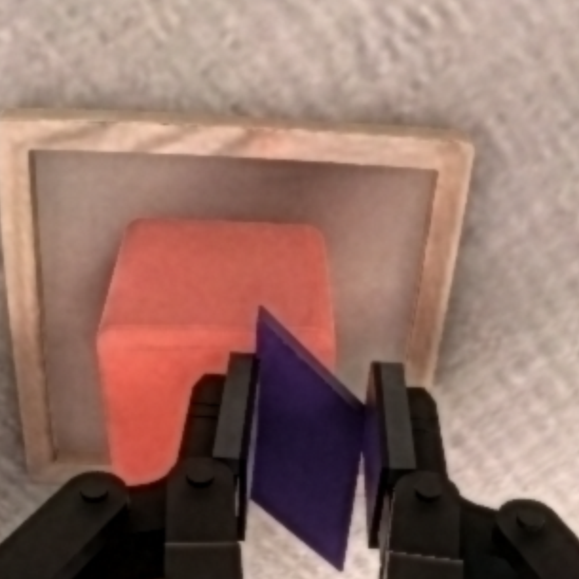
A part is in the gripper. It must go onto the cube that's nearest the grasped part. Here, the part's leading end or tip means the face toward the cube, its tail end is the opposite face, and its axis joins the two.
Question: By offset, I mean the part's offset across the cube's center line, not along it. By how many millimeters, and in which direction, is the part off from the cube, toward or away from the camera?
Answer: 3 mm away from the camera
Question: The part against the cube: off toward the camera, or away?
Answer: away
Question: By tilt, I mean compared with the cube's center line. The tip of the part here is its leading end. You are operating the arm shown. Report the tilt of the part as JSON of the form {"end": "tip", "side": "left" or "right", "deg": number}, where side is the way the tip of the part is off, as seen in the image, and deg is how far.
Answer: {"end": "tip", "side": "right", "deg": 3}
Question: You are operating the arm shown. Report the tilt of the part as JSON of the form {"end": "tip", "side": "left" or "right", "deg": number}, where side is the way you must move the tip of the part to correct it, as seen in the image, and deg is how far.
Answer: {"end": "tip", "side": "left", "deg": 3}
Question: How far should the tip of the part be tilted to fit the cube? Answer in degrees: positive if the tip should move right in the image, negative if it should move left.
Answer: -3°
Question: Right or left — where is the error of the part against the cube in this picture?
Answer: Right
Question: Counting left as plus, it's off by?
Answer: -21 mm
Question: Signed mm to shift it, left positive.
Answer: 21 mm
